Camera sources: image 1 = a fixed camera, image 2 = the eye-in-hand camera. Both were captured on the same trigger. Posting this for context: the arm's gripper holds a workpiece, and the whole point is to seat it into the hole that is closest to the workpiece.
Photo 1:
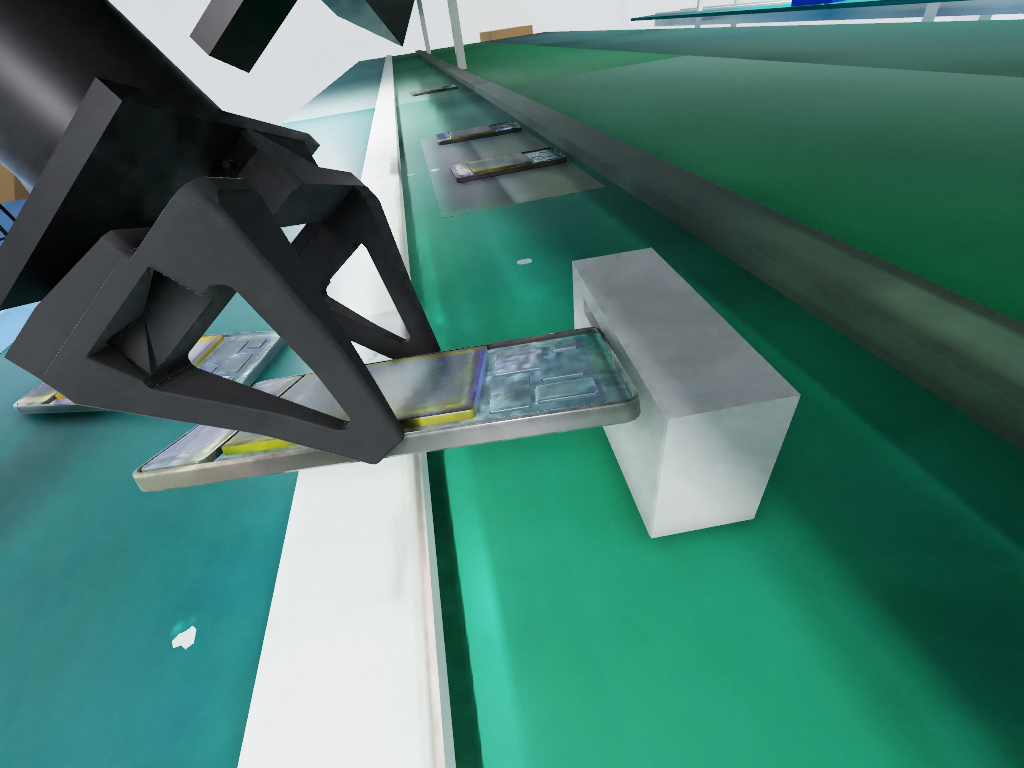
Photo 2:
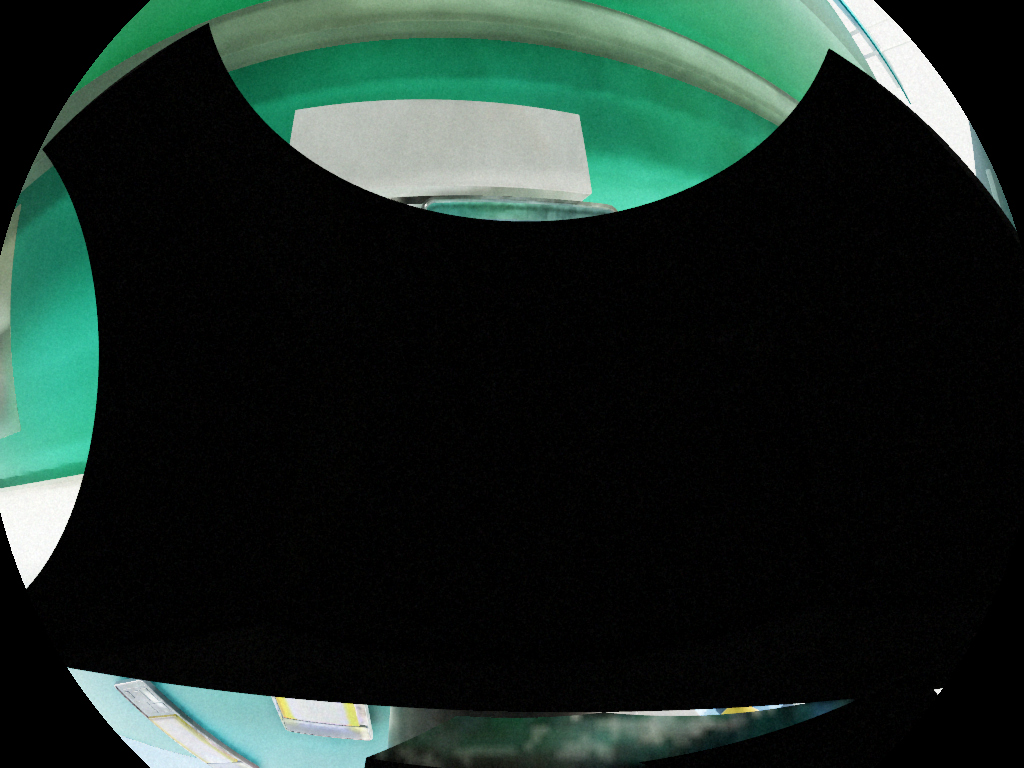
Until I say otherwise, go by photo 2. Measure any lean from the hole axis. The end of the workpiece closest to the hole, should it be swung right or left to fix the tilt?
It should be swung left.

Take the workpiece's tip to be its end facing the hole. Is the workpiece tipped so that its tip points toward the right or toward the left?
Its tip points toward the right.

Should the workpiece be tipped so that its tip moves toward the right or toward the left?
Its tip should move toward the left.

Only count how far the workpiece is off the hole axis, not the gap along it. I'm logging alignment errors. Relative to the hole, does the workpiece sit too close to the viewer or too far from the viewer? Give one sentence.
It sits too close to the viewer.

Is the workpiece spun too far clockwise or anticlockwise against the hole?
anticlockwise

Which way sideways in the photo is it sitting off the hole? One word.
right

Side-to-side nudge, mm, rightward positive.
-32 mm
